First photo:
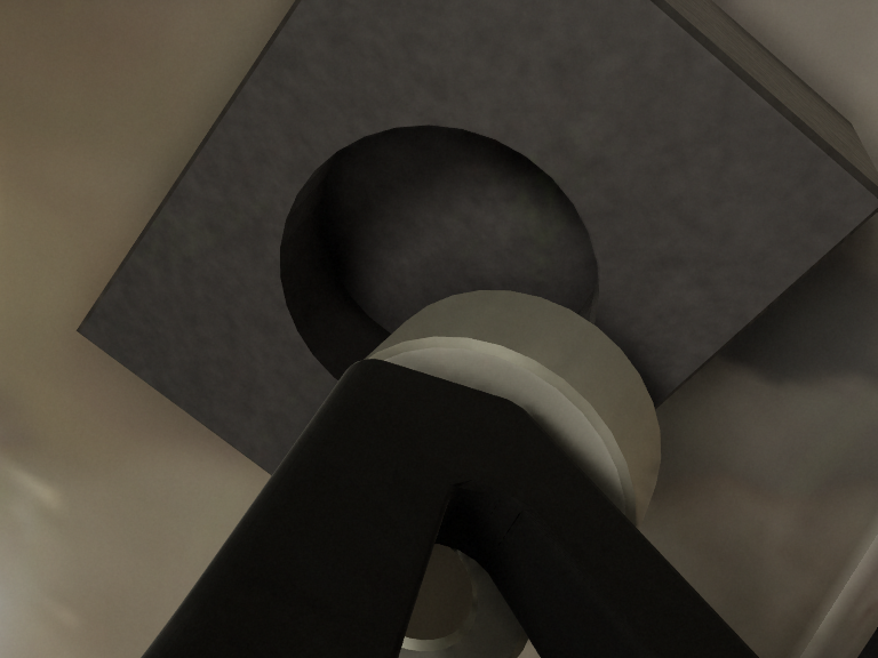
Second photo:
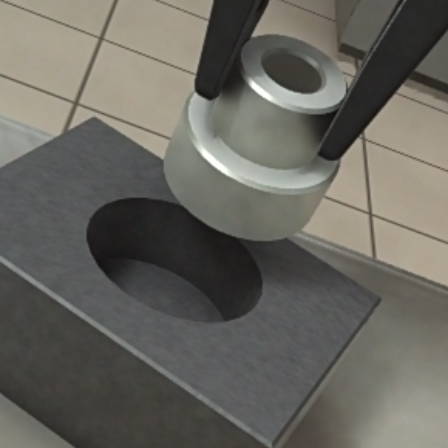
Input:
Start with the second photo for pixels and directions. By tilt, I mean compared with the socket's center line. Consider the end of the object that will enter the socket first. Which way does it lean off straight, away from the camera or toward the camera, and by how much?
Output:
Away from the camera, 10.4°
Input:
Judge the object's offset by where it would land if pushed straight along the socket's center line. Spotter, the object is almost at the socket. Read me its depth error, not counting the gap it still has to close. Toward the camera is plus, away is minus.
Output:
-12.7 mm
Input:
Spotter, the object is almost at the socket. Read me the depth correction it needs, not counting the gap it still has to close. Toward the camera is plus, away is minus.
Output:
+12.7 mm
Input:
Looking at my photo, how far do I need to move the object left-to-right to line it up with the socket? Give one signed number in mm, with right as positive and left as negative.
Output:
-4.6 mm
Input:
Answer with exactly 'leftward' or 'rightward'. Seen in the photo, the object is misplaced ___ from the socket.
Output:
rightward
